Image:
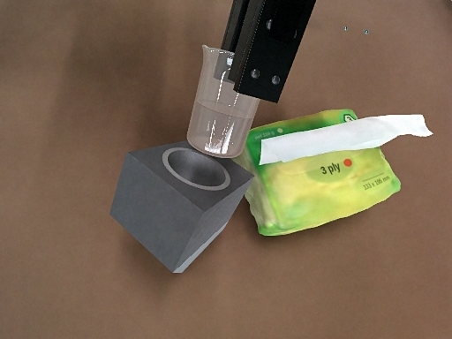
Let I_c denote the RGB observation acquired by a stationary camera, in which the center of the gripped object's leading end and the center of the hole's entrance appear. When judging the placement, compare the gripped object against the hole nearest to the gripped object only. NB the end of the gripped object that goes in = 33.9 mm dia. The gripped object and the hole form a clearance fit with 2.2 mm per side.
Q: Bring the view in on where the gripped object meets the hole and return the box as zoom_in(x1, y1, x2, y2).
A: zoom_in(120, 20, 320, 220)
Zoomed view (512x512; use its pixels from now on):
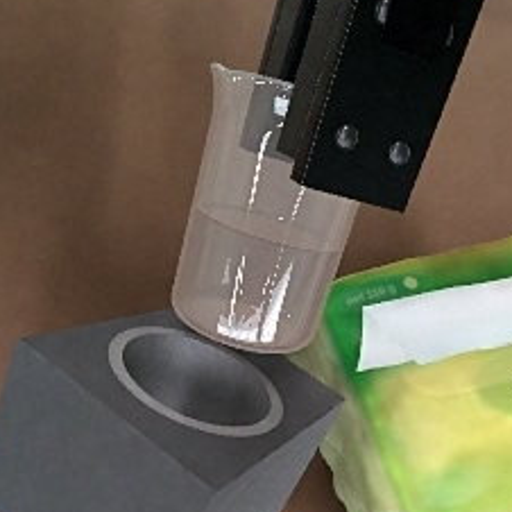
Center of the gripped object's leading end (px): (240, 326)
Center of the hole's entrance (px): (199, 376)
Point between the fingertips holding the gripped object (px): (319, 157)
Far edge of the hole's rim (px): (213, 346)
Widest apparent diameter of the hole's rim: 159 px
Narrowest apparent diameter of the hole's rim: 74 px
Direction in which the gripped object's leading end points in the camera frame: [-0.28, 0.87, 0.41]
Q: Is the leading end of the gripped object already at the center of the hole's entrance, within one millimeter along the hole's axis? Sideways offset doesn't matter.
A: No
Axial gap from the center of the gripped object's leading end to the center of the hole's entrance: 1.66 cm
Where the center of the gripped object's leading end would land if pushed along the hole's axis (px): (213, 383)
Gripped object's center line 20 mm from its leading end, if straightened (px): (276, 248)
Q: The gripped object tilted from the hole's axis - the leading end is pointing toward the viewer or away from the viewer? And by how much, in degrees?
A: 2° toward
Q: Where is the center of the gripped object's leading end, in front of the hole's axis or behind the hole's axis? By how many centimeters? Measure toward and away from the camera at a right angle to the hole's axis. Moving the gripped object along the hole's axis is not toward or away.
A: 0.03 cm in front
